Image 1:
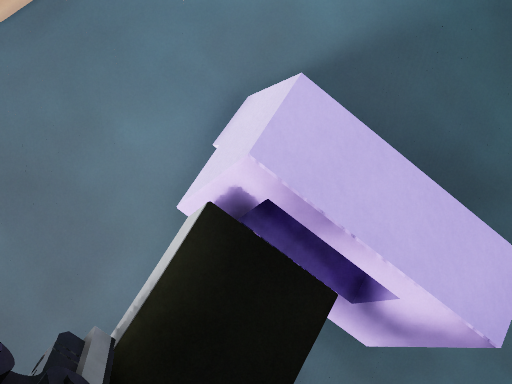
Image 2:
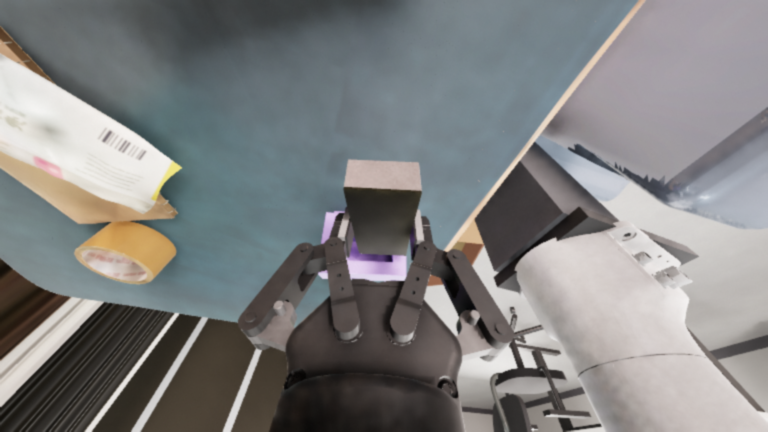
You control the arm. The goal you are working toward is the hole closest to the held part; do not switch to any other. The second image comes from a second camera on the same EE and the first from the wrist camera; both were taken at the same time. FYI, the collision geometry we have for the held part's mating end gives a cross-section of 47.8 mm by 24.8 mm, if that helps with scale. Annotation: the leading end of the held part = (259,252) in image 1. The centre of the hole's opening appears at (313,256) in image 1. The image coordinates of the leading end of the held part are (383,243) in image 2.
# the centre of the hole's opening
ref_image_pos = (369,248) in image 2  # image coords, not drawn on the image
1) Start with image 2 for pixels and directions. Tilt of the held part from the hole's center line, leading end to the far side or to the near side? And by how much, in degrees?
2.6 deg to the near side
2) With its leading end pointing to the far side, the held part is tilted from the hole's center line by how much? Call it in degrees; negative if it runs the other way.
-2.6
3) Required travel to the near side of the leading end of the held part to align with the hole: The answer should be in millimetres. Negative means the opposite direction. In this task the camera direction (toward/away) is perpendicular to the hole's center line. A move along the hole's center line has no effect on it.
2.2
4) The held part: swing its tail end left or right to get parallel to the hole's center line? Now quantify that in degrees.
0.5 deg right
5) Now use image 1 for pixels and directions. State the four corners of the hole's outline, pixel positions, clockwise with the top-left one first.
(233,216), (268,198), (400,298), (352,303)
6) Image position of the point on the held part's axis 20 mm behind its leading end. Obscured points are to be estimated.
(225,308)
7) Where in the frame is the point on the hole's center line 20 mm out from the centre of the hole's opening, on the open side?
(283,311)
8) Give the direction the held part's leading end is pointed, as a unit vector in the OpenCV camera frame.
[0.50, -0.79, 0.36]
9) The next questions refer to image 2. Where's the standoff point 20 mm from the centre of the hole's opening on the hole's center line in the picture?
(368,242)
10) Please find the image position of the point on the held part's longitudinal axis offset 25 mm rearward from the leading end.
(383,233)
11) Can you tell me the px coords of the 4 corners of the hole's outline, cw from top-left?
(347,235), (393,237), (392,262), (344,260)
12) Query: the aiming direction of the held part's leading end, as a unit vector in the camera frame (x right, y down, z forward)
[0.00, 0.49, 0.87]
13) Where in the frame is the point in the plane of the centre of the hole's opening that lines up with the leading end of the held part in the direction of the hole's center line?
(383,246)
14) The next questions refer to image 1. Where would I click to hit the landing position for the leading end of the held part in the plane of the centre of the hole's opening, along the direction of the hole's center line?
(272,230)
